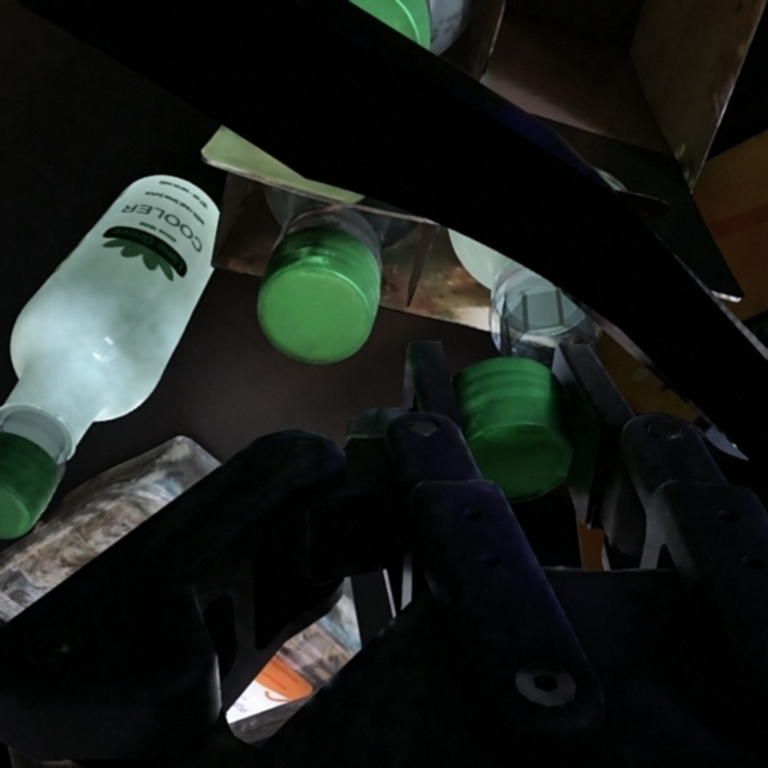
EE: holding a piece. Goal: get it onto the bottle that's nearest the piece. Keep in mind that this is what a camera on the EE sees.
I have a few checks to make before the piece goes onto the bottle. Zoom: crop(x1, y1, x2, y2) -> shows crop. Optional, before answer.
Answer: crop(300, 170, 670, 540)
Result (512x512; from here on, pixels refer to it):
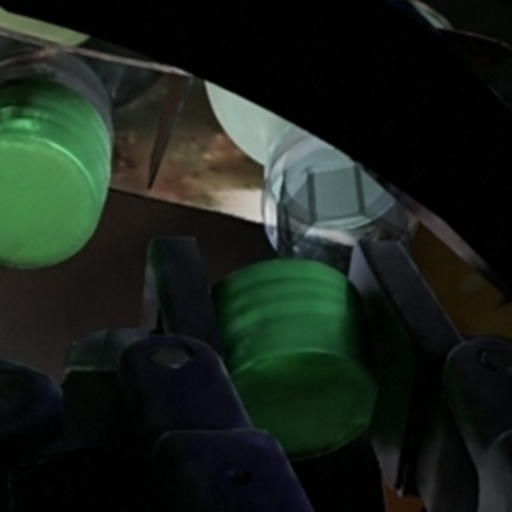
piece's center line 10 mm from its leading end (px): (285, 368)
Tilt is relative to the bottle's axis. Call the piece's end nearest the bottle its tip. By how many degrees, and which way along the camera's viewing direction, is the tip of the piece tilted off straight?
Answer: 10° toward the camera
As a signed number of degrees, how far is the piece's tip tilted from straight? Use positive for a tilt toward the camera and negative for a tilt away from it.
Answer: +10°
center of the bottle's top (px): (346, 265)
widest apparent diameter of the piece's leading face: 173 px
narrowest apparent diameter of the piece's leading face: 116 px
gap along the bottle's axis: 10.2 mm
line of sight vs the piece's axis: 48°
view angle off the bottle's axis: 36°
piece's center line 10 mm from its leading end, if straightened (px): (277, 361)
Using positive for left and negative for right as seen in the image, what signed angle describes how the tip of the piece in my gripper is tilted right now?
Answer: 6°
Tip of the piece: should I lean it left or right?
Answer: Right.
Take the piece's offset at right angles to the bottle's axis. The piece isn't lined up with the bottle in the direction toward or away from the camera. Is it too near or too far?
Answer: Too far
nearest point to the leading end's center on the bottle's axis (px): (351, 306)
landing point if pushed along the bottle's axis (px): (275, 276)
